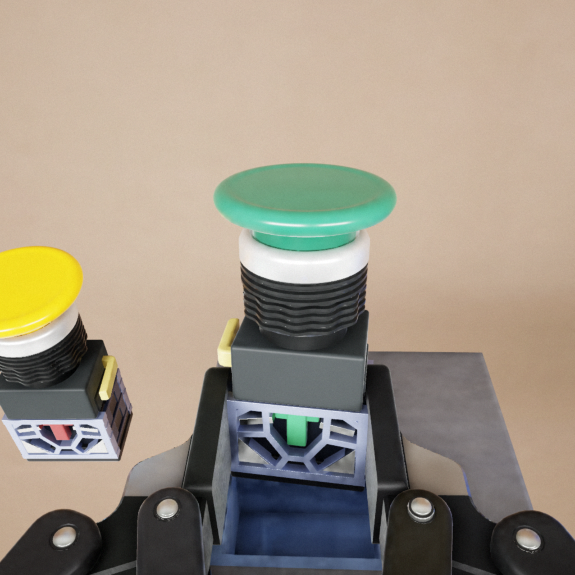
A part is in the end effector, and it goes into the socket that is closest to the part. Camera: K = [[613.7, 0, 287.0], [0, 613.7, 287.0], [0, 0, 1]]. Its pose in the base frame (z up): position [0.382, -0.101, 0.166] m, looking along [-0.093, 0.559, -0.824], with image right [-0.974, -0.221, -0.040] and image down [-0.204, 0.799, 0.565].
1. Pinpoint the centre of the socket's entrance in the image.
[303, 507]

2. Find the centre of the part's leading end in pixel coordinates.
[301, 456]

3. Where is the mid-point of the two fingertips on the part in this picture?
[297, 390]

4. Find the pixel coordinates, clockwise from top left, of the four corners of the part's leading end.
[247, 424], [368, 437], [364, 493], [229, 477]

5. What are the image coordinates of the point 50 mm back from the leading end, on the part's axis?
[303, 294]

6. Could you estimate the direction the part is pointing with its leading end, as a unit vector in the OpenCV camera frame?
[0.00, 0.89, 0.45]

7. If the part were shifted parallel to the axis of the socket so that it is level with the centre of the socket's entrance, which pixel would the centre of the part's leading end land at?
[302, 478]

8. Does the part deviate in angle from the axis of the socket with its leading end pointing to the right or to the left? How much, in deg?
Left, 1 deg

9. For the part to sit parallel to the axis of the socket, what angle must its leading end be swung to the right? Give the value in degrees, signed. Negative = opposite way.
+1

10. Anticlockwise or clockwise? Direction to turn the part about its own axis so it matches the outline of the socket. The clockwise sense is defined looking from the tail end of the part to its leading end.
Anticlockwise

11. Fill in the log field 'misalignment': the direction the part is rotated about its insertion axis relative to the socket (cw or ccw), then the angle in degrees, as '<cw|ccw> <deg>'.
cw 6

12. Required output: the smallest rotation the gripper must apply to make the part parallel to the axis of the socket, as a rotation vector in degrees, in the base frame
[-7, -2, 1]

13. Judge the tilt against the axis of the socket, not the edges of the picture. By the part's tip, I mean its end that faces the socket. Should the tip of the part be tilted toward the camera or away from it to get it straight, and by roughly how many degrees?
Away from the camera, 8°

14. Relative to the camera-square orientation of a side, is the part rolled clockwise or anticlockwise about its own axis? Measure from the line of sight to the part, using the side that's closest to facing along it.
Clockwise

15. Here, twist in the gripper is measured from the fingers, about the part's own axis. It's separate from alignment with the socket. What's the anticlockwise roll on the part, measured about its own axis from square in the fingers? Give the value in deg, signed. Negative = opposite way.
-8

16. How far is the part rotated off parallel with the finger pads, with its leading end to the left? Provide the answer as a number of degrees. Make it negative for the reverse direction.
+1

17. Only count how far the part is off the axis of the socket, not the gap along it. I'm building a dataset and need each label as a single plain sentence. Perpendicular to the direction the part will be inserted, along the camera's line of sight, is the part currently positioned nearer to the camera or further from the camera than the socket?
It is positioned further from the camera.

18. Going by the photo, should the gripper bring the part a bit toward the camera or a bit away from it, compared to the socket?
A bit toward the camera, 9.4 mm.
